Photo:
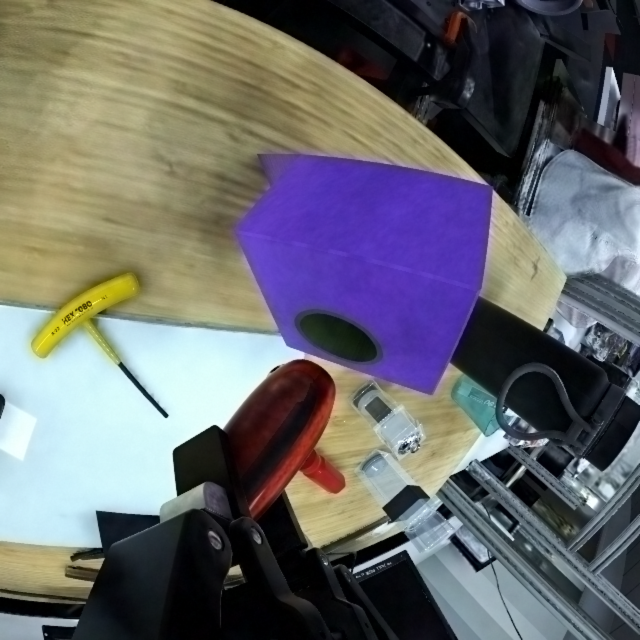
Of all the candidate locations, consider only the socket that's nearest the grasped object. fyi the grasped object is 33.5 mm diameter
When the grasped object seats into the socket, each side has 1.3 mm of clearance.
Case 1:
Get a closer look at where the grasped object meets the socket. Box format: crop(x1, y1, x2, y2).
crop(220, 300, 480, 560)
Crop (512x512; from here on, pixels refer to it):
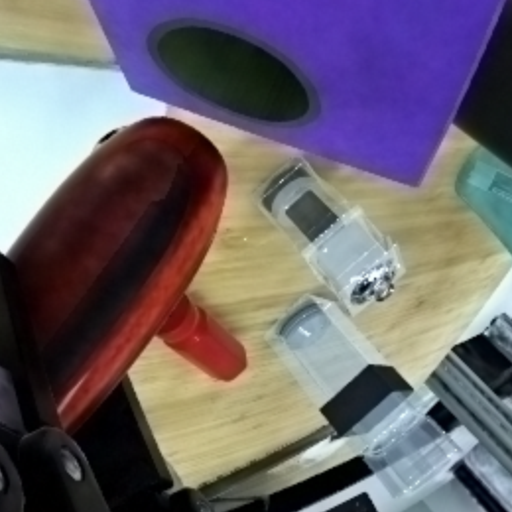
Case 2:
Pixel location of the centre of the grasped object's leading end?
(192, 138)
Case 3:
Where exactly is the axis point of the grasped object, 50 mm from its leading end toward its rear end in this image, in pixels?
(55, 327)
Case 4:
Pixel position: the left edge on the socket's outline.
(157, 41)
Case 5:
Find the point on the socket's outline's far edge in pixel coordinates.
(217, 105)
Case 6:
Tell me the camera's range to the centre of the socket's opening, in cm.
14.0 cm
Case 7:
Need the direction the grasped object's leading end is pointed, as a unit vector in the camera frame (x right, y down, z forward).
[0.53, -0.67, 0.52]
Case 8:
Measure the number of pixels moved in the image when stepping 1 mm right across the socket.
4.6
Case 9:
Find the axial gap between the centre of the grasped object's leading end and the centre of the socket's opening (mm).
14 mm
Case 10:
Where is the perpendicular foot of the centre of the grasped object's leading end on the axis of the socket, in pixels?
(204, 134)
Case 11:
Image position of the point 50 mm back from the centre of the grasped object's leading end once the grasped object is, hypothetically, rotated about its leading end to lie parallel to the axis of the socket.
(88, 348)
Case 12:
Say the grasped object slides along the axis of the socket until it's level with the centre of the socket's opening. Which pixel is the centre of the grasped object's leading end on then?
(219, 84)
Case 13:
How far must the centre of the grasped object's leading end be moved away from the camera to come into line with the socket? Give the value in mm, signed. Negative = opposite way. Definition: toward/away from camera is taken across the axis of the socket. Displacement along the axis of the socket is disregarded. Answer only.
-6
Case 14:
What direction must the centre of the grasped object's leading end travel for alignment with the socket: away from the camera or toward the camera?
Toward
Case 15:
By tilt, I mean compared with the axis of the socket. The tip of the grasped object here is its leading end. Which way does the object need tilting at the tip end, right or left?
Left
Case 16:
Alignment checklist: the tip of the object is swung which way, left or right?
right
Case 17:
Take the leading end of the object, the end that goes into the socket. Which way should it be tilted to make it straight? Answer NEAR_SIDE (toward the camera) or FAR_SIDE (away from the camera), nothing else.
NEAR_SIDE
